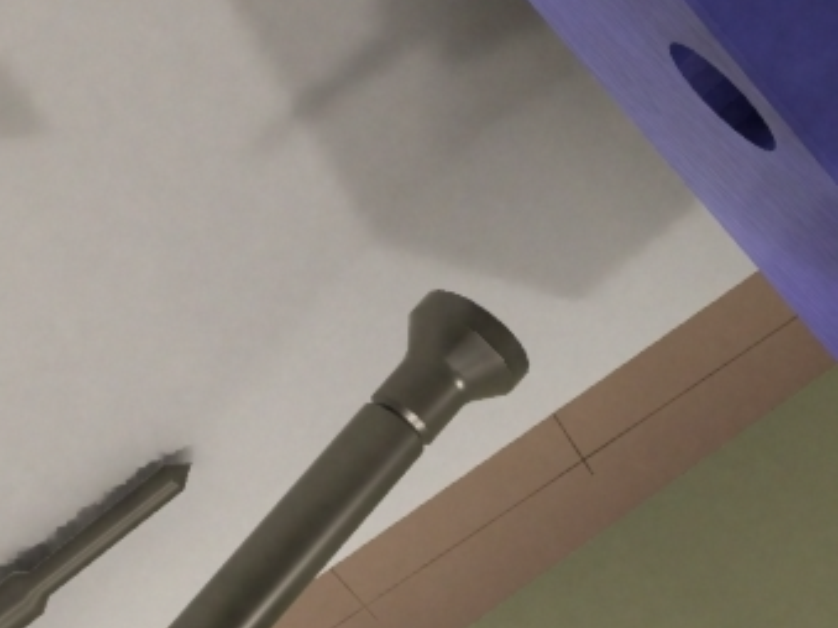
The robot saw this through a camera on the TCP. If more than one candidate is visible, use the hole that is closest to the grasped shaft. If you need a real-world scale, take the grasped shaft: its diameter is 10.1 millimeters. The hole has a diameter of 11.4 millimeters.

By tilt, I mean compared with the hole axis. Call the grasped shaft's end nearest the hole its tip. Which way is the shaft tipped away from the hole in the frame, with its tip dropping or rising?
rising
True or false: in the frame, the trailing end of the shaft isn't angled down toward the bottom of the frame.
False
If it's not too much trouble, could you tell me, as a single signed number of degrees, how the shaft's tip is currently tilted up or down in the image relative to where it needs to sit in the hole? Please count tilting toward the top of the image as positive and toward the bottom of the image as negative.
+8°
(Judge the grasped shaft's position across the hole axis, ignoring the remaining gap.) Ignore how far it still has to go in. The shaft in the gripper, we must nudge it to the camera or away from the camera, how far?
Away from the camera, 2.9 mm.
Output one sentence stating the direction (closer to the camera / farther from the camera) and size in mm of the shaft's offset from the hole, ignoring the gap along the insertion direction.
The shaft is 2.9 mm closer to the camera.
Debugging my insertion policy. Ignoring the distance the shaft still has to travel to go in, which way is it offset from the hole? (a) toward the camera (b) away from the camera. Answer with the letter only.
a
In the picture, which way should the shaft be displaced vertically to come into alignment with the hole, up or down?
Up
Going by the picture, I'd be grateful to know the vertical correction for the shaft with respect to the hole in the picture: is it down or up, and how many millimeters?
Up, 1.8 mm
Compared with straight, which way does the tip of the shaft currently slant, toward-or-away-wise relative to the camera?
Away from the camera
